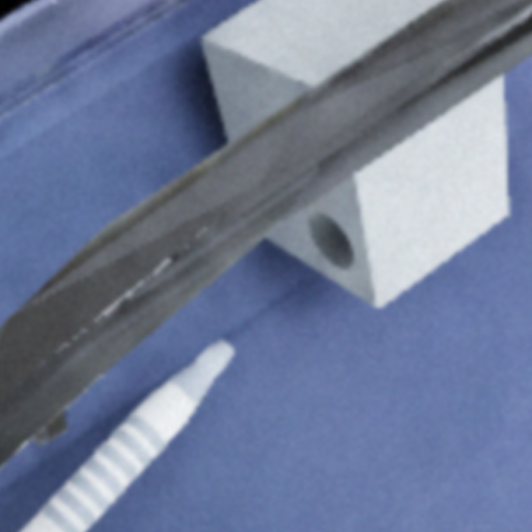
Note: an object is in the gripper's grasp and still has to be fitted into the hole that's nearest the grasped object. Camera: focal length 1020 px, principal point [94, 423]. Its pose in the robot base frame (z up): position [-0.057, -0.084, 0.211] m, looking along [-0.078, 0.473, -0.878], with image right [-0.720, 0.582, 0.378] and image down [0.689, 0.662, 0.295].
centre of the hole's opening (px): [330, 240]
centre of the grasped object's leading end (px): [228, 344]
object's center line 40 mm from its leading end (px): [93, 488]
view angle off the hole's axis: 65°
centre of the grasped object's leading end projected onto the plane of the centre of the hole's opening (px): [340, 264]
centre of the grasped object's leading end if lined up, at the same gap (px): [217, 321]
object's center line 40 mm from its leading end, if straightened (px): [67, 459]

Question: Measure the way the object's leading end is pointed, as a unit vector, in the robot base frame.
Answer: [-0.99, 0.01, -0.11]

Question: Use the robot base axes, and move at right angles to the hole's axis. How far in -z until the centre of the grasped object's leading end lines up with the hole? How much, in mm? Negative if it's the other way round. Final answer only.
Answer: 0.0

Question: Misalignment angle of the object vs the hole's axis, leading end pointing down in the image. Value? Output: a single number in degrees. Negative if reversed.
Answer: -11

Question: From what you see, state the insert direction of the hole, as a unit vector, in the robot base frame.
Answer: [-0.99, 0.16, 0.00]

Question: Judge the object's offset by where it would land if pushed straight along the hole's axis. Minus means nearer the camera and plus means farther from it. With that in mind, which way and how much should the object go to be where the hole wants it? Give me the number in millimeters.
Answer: -2.6 mm

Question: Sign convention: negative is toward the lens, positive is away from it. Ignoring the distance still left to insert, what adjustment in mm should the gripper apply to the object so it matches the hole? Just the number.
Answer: -2.6

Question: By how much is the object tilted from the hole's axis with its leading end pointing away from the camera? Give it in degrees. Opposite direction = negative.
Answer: +2
